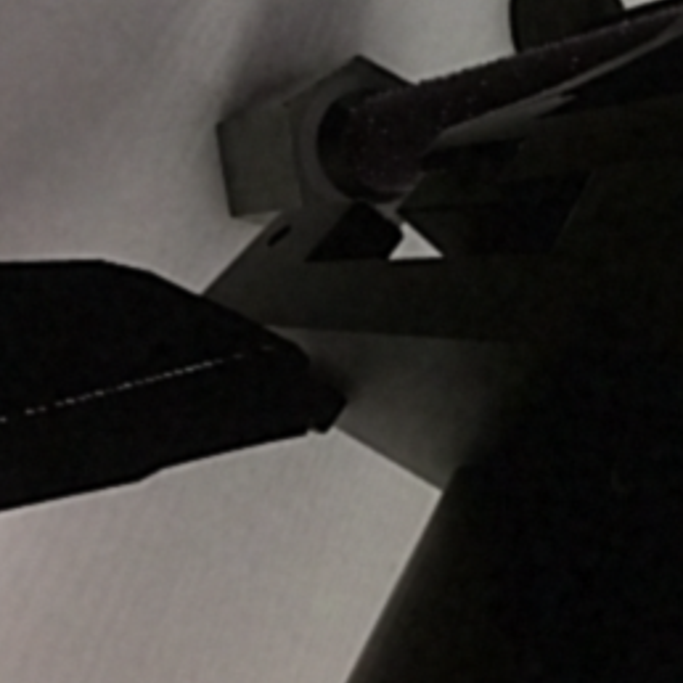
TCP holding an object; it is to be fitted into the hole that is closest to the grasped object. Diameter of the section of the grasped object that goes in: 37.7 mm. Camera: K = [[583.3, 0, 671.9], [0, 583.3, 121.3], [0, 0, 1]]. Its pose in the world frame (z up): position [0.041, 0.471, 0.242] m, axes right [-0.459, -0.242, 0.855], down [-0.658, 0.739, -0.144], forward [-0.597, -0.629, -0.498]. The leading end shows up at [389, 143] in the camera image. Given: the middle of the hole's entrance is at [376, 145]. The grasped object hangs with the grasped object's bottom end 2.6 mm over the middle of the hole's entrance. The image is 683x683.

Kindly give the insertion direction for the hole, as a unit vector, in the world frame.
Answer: [0.00, 0.00, -1.00]
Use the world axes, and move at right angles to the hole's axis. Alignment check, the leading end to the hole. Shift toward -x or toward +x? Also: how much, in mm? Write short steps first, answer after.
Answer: Move toward the bottom of the picture ≈ 0.0 mm, along [-0.77, 0.63, 0.00]
Move away from the viewer ≈ -3.3 mm, along [-0.63, -0.77, 0.00]
x: 0.0 × -0.77 + -3.3 × -0.63 = 2.1 mm
So: +x, 2.1 mm
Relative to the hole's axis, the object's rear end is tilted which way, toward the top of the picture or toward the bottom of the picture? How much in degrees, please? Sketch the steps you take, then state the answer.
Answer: Leading end at [389, 143]
20 mm back along its center line: [424, 136]
If it were straight, that would be at [425, 135]
The difference has a component of 0.5 px toward the bottom of the picture
At about 2.93 px/mm, that's 0.5 / 2.93 = 0.2 mm
Its rear end leans asin(0.2 / 20) = 1° that way, so its leading end points toward the top of the picture
So: down, 1°
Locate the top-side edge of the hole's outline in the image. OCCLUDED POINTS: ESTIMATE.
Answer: [363, 87]
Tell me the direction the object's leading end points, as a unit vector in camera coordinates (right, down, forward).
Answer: [-0.85, 0.13, 0.51]
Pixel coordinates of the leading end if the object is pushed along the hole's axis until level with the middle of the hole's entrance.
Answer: [385, 143]
